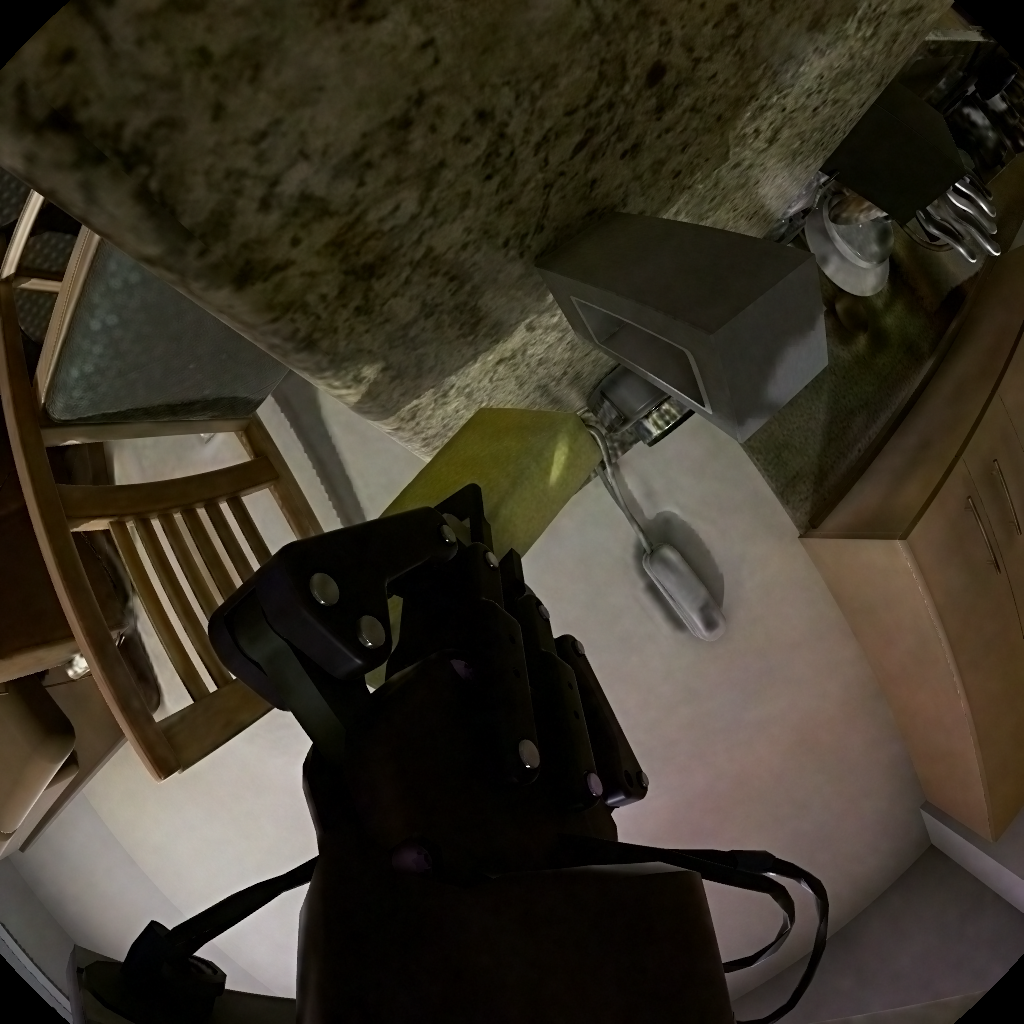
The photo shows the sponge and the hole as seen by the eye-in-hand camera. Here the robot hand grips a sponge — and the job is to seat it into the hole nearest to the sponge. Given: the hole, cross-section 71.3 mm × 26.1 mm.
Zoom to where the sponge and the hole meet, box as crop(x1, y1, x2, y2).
crop(430, 220, 860, 650)
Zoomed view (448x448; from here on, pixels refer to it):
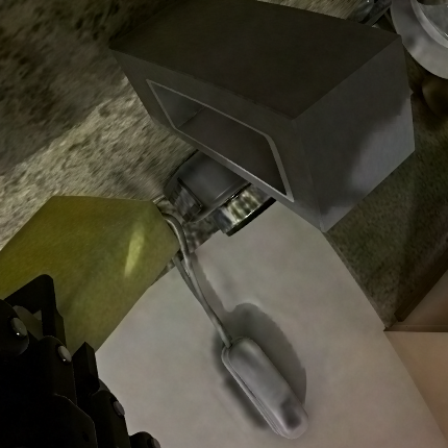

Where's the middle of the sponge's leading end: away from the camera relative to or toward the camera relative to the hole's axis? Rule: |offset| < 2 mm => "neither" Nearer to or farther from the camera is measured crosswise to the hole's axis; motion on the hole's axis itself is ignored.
away

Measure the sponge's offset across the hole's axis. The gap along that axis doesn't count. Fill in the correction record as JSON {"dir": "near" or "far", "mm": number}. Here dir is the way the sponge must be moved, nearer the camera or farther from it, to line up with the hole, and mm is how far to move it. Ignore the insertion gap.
{"dir": "near", "mm": 24}

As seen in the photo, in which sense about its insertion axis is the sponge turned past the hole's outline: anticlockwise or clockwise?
anticlockwise

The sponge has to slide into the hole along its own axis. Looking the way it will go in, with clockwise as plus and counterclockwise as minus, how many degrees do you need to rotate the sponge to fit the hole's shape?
+10°

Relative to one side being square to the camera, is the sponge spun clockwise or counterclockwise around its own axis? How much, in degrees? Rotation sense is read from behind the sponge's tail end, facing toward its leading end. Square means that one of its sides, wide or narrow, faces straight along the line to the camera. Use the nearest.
clockwise, 29°

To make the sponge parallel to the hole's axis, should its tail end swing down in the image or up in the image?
up

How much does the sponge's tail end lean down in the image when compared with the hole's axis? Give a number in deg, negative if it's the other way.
8

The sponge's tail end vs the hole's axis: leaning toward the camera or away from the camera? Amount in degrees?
toward, 21°
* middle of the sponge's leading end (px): (111, 214)
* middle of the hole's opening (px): (212, 131)
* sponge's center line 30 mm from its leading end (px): (63, 268)
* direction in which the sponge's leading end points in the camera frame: [0.63, -0.74, 0.25]
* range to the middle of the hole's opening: 18.0 cm
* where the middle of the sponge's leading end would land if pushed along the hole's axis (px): (199, 145)
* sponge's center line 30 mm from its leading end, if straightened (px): (53, 262)
